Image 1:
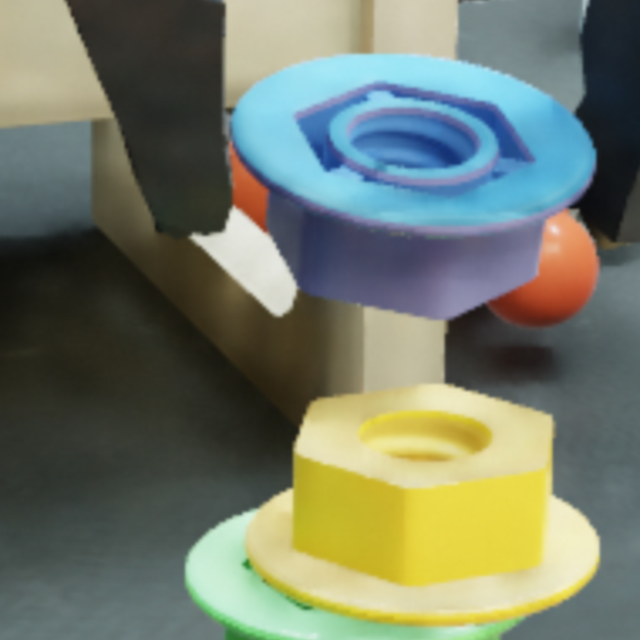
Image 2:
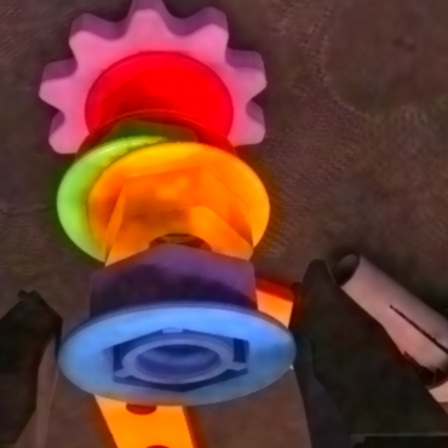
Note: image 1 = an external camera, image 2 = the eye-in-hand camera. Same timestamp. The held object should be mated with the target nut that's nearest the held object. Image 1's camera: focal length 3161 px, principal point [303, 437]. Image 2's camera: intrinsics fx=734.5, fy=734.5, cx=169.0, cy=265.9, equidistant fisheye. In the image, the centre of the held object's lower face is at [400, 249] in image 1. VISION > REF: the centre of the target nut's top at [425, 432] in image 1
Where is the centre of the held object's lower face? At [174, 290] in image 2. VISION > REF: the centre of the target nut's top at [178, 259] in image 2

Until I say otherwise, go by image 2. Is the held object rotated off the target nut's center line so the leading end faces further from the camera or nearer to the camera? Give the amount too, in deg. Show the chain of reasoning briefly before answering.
Leading end at [174, 290]
10 mm back along its center line: [176, 349]
If it were straight, that would be at [174, 342]
The difference has a component of 7.9 px further from the camera
At about 4.07 px/mm, that's 7.9 / 4.07 = 1.9 mm
Its rear end leans asin(1.9 / 10) = 11° that way, so its leading end points nearer to the camera
Answer: Nearer, 11°

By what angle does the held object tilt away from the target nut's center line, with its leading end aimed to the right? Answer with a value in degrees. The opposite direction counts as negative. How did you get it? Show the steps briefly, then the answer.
Leading end at [174, 290]
10 mm back along its center line: [176, 349]
If it were straight, that would be at [174, 342]
The difference has a component of 2.1 px to the right
At about 6.88 px/mm, that's 2.1 / 6.88 = 0.3 mm
Its rear end leans asin(0.3 / 10) = 2° that way, so its leading end points to the left
Answer: -2

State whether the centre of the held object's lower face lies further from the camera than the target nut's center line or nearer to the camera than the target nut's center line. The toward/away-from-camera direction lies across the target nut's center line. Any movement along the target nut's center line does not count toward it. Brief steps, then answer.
Image 2: leading end at [174, 290], target nut at [178, 259]
Image 1: leading end at [400, 249], target nut at [425, 432]
Let g be the gap along the axis, d the offset away from image 2's camera, and s the offset to the right in image 2
s ≈ -0.6 mm
In image 2 it looks 4.6 mm out along the axis: 0.73 g + 0.68 d = 4.6
In image 1 it looks 17.6 mm out along the axis: 0.93 g - 0.36 d + 0.09 s = 17.6
Solving: g = 15.3 mm, d = -9.6 mm
Answer: Nearer

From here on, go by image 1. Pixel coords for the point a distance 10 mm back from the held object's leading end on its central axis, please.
[410, 157]

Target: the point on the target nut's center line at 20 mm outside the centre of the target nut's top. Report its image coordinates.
[431, 234]

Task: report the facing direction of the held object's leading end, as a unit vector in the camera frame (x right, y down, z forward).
[-0.09, 0.84, 0.54]

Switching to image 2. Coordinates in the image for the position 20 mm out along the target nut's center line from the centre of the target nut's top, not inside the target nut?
[178, 351]

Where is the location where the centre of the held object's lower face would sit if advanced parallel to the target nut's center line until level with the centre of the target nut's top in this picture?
[174, 220]

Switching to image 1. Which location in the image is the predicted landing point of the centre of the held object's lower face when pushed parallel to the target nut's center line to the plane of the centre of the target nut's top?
[395, 397]

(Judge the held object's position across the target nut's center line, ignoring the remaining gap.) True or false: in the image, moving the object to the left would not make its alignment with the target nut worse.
False

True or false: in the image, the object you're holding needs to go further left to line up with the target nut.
False
